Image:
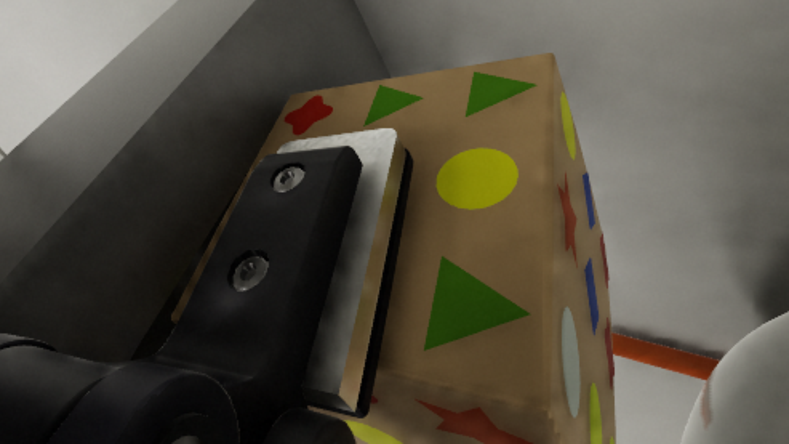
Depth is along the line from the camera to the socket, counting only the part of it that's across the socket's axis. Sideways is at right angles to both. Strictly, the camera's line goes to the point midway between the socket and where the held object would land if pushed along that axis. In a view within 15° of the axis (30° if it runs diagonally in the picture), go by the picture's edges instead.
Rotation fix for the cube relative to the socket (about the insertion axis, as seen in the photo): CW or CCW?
CW
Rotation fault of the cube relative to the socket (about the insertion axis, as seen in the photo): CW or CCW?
CCW
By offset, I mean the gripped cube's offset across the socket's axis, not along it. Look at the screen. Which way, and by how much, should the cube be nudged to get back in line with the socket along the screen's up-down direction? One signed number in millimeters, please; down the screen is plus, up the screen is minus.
+8.7 mm
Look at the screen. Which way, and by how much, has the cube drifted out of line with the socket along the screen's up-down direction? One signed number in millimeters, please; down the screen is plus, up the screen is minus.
-8.7 mm
